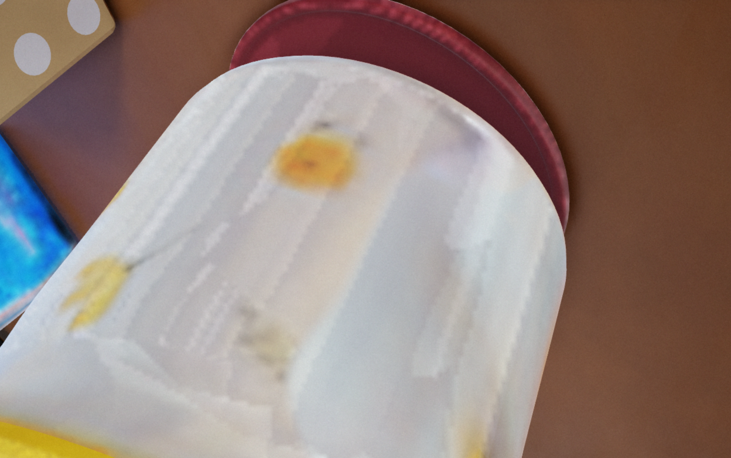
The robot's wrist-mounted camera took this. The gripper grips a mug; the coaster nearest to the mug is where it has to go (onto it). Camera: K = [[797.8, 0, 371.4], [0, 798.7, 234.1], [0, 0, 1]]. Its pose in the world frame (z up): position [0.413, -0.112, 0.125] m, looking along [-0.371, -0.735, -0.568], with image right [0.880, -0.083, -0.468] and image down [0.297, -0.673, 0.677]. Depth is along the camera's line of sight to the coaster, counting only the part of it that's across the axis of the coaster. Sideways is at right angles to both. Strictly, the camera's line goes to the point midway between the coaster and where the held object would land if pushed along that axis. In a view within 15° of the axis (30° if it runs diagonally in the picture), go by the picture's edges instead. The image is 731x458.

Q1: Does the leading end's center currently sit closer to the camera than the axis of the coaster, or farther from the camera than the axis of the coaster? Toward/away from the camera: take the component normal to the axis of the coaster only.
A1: Closer
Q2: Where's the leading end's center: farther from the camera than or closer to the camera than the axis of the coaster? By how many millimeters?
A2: Closer, 6.0 mm
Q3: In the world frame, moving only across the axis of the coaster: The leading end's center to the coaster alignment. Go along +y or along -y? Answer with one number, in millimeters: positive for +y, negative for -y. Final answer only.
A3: -3.8
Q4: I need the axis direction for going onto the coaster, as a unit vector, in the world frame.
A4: [0.00, 0.00, -1.00]
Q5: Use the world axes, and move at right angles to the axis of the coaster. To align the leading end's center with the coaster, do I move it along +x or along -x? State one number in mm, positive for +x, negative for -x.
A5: -5.6
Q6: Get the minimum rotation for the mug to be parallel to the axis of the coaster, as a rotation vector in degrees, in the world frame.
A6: [-1, -8, 0]
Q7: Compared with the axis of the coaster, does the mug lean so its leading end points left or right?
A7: Left
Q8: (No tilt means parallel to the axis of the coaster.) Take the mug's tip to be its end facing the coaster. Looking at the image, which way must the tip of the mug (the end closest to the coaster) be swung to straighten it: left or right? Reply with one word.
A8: right
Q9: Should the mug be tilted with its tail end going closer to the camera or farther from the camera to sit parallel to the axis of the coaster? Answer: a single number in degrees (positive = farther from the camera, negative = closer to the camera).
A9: +4
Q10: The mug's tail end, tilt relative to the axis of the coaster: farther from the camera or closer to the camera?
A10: Closer
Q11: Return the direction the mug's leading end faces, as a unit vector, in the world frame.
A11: [-0.14, 0.01, -0.99]
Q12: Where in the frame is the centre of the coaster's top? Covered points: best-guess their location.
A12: (383, 169)
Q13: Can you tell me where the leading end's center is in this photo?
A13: (366, 216)
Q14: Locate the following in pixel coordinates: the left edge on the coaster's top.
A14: (229, 58)
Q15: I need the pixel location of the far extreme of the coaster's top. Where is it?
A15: (326, 250)
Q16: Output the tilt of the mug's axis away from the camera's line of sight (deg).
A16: 52 deg
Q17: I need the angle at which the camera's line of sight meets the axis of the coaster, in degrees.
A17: 51 deg
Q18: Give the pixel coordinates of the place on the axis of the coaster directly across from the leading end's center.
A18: (346, 220)
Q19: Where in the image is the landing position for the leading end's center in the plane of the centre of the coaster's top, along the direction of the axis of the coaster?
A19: (403, 163)
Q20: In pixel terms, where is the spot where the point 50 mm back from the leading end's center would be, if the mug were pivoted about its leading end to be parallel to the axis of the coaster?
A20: (238, 395)
